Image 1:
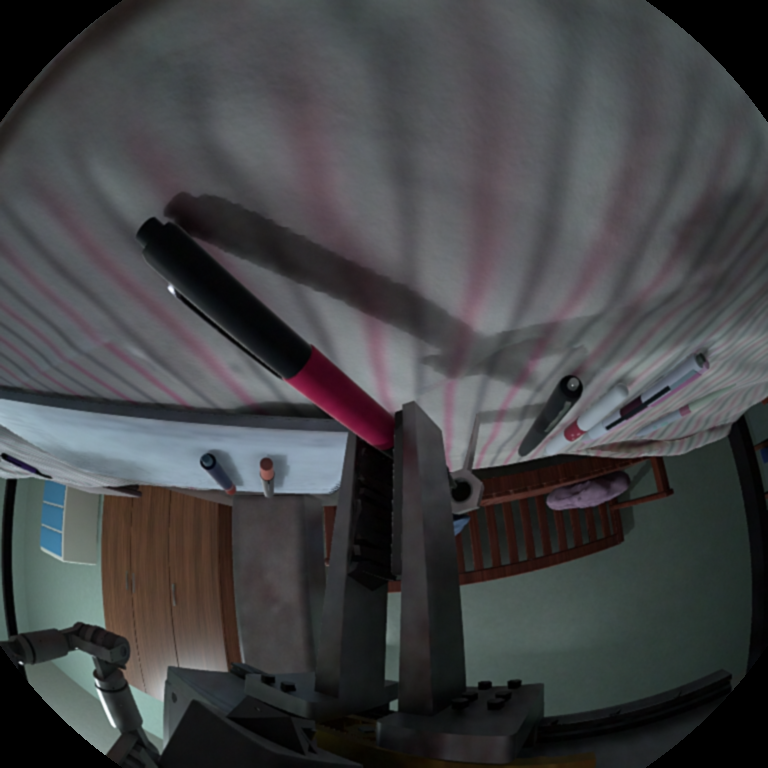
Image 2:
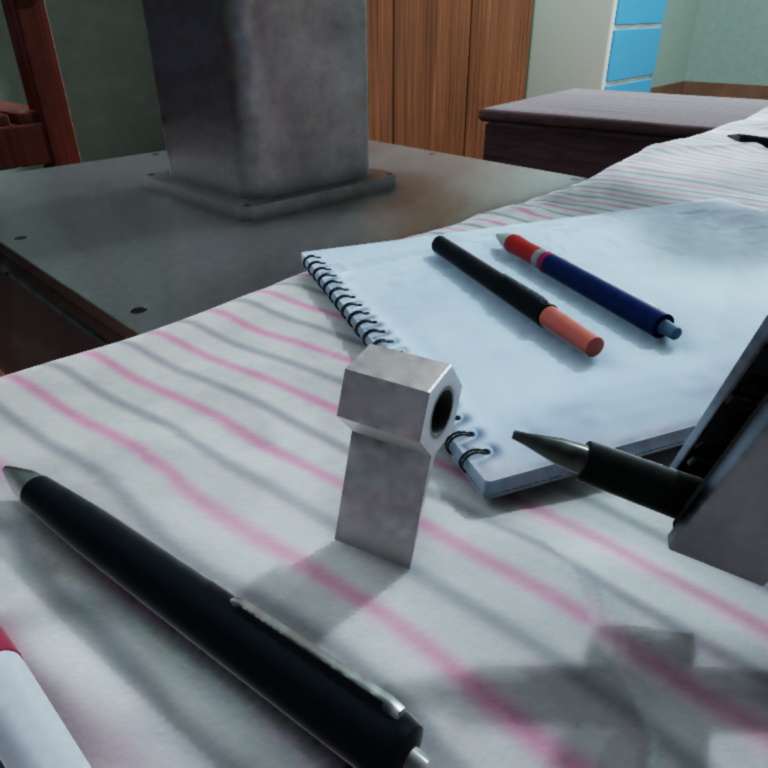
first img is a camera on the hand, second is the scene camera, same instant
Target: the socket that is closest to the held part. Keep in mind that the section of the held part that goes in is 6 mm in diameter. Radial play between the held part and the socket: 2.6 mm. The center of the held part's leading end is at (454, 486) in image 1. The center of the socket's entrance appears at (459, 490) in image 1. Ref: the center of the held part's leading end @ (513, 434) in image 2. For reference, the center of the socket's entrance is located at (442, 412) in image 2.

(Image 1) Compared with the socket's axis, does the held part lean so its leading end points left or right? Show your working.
Leading end at (454, 486)
50 mm back along its center line: (392, 438)
If it were straight, that would be at (431, 468)
The difference has a component of 41.5 px left
At about 3.26 px/mm, that's 41.5 / 3.26 = 12.7 mm
Its back end leans asin(12.7 / 50) = 15° that way, so its leading end points right
Answer: right
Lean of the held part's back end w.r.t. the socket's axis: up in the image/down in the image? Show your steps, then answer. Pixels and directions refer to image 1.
Leading end at (454, 486)
50 mm back along its center line: (392, 438)
If it were straight, that would be at (431, 468)
The difference has a component of 36.2 px up in the image
At about 3.26 px/mm, that's 36.2 / 3.26 = 11.1 mm
Its back end leans asin(11.1 / 50) = 13° that way, so its leading end points down in the image
Answer: up
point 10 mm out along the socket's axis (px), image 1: (457, 488)
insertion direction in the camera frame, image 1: [0.34, 0.40, 0.85]
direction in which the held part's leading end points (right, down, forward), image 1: [0.56, 0.54, 0.63]
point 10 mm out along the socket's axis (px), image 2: (481, 424)
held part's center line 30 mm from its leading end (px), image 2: (644, 482)
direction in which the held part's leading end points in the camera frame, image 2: [-0.93, -0.34, 0.12]
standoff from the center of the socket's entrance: 17.6 mm
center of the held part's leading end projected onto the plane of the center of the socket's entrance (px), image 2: (442, 413)
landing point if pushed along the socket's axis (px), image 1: (459, 489)
